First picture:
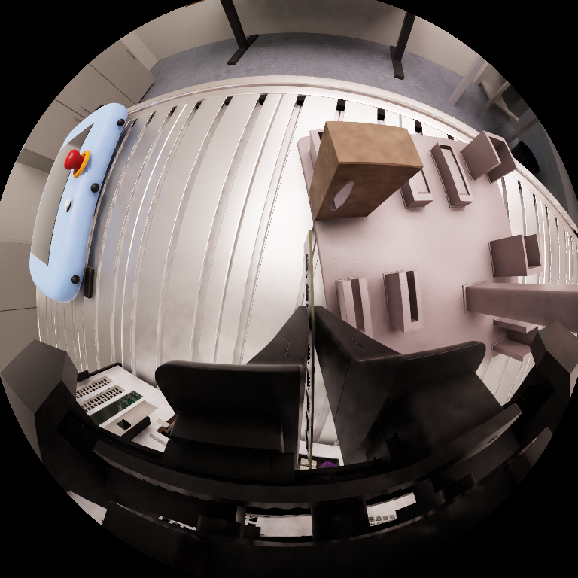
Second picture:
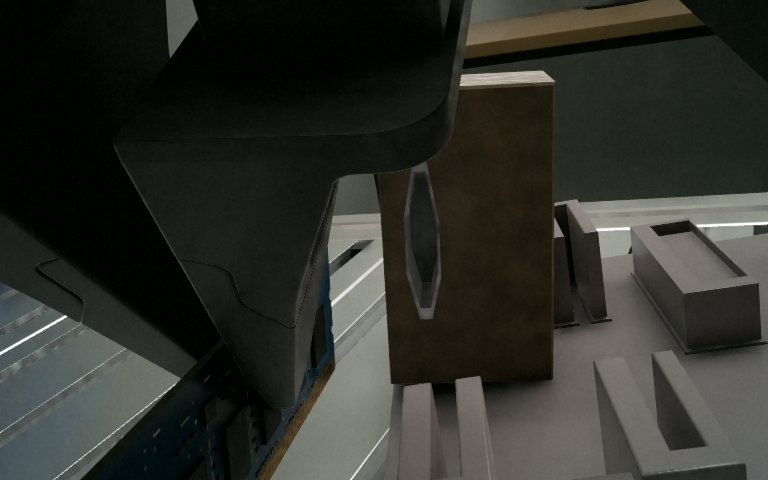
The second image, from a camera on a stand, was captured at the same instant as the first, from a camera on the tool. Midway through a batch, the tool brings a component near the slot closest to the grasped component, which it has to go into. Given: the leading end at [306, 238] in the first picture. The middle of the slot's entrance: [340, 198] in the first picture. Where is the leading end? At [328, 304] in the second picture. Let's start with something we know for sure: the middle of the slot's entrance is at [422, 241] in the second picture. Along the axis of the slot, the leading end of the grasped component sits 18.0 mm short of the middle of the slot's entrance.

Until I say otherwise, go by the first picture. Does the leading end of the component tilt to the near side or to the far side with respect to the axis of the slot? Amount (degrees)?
4 deg to the far side
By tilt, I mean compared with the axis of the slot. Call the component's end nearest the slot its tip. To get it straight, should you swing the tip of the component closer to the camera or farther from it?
closer
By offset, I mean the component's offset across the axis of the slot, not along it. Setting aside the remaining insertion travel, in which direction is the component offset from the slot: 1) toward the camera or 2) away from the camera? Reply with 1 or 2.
2
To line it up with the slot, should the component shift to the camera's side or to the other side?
the camera's side
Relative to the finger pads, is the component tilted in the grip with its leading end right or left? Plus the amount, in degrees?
0 deg
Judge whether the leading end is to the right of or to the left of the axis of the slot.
Left
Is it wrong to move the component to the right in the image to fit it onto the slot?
No
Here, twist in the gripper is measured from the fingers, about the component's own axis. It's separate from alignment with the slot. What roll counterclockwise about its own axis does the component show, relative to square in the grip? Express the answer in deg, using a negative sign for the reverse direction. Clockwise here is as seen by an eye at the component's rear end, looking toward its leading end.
-1
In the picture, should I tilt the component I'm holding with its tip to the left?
Yes
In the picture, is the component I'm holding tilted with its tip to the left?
No
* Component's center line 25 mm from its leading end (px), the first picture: [308, 285]
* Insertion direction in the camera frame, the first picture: [-0.14, -0.99, -0.01]
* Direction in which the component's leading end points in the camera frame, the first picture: [-0.02, -1.00, 0.03]
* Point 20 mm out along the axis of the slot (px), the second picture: [420, 270]
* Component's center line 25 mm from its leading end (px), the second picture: [295, 349]
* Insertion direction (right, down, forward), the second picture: [0.06, -0.31, 0.95]
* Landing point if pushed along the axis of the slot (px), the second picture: [338, 275]
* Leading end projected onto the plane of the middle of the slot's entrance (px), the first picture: [301, 207]
